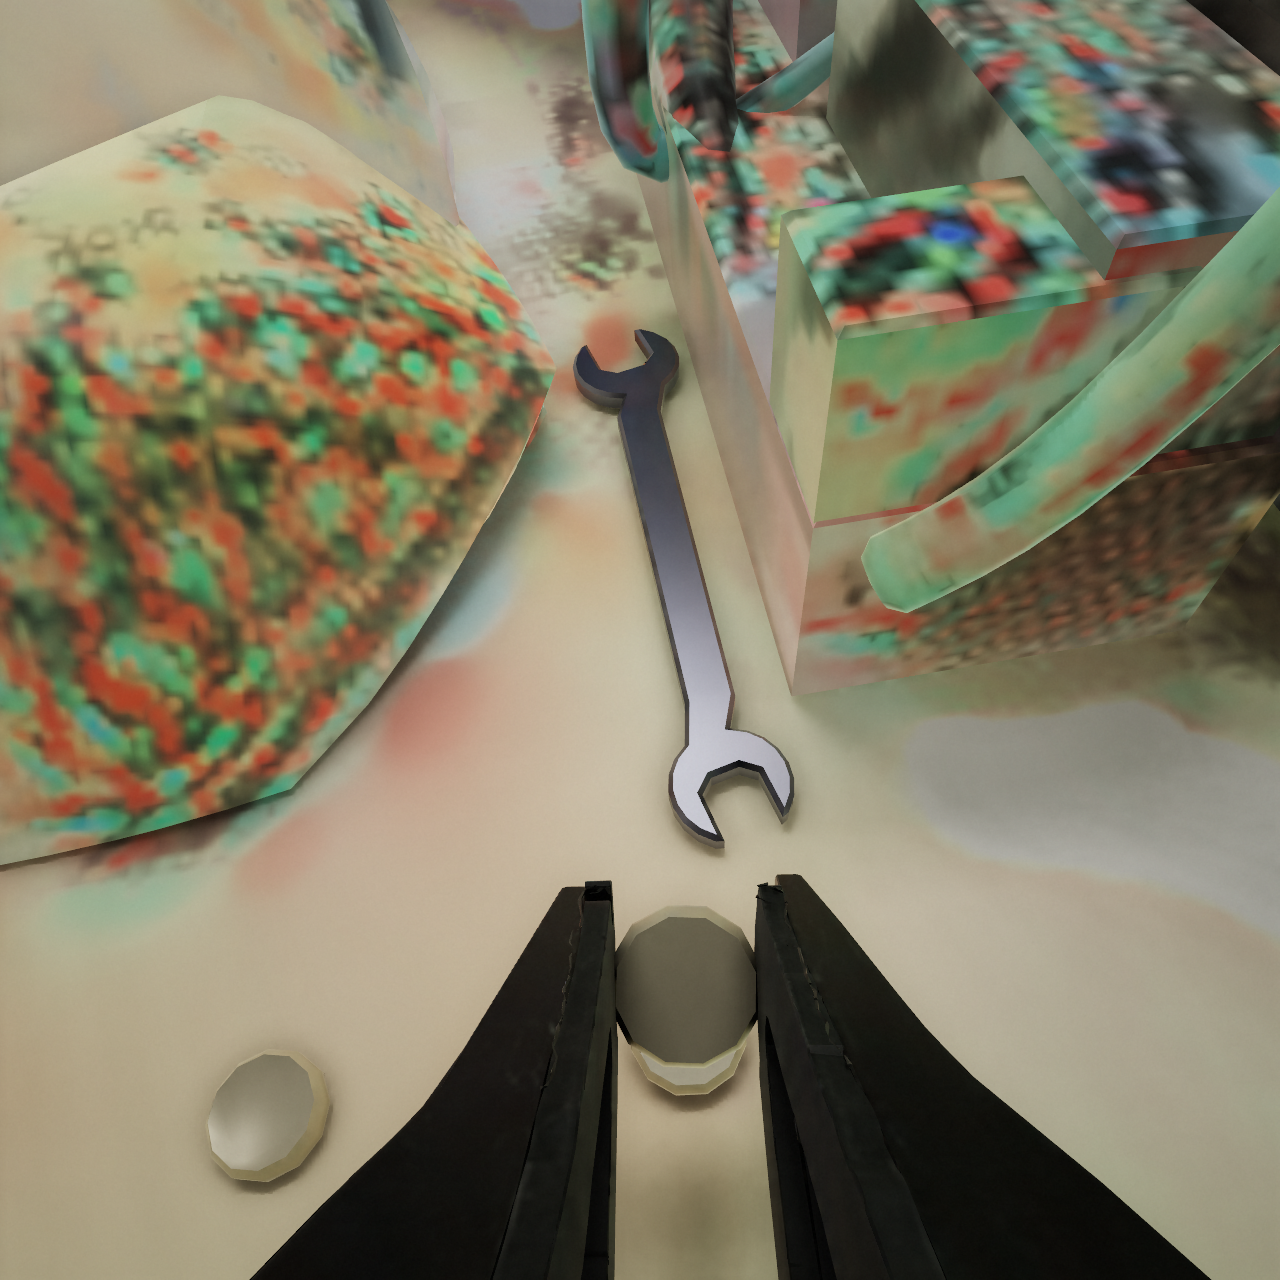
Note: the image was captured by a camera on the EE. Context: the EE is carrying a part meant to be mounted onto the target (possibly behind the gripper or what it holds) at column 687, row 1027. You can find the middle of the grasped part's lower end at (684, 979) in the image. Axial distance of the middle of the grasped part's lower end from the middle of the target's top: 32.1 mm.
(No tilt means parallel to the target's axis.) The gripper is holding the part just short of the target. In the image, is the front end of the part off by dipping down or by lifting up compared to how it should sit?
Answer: up

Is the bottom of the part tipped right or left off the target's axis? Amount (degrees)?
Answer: Left, 2°

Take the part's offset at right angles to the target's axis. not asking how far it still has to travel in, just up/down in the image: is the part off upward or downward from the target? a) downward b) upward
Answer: a
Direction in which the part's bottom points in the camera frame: [0.02, 0.13, 0.99]
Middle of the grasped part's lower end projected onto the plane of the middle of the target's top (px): (691, 1042)
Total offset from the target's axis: 2.0 mm
